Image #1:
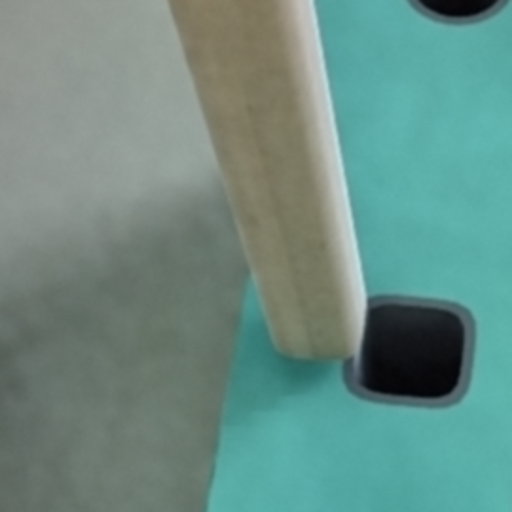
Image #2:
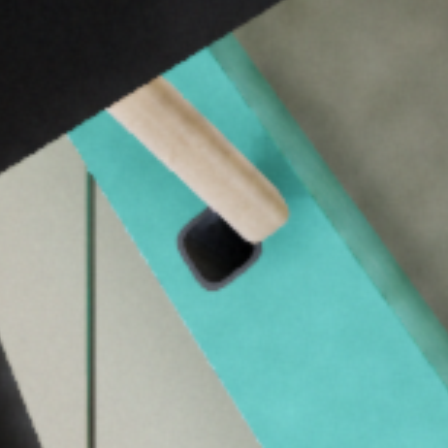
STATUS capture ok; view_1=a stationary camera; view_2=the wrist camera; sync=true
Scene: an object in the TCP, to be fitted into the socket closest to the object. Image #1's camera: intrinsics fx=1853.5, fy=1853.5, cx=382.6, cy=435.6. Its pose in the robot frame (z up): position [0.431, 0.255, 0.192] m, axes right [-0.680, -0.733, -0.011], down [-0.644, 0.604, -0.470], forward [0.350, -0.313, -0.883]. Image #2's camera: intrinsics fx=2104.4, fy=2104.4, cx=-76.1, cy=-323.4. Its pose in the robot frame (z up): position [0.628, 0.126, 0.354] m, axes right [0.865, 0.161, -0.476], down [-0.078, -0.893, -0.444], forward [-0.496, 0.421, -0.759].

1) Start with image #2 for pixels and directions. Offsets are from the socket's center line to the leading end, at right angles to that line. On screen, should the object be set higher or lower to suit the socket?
lower

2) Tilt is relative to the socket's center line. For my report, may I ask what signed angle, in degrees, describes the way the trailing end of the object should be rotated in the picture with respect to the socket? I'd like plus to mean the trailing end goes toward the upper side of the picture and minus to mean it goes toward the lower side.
-9.0°

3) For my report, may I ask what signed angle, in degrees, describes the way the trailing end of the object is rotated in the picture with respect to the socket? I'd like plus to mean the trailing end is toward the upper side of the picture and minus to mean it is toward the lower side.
+9.0°

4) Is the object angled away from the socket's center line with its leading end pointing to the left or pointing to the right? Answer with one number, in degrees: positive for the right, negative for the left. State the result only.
+3.5

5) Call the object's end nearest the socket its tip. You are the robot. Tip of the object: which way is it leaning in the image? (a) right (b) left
a
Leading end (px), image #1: (319, 320)
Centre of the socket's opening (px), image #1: (409, 350)
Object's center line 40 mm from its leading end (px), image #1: (272, 116)
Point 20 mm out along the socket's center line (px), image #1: (410, 231)
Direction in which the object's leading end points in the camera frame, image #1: [0.05, 0.32, 0.95]
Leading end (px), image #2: (261, 213)
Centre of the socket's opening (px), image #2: (218, 244)
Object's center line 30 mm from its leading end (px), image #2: (175, 132)
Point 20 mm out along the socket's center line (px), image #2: (169, 212)
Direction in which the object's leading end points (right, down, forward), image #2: [0.52, 0.56, 0.64]
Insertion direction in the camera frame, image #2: [0.48, 0.44, 0.76]
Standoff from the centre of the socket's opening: 2 mm
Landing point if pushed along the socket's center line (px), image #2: (266, 216)
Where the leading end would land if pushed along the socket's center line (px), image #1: (320, 331)

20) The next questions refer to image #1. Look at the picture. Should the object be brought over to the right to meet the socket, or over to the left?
right
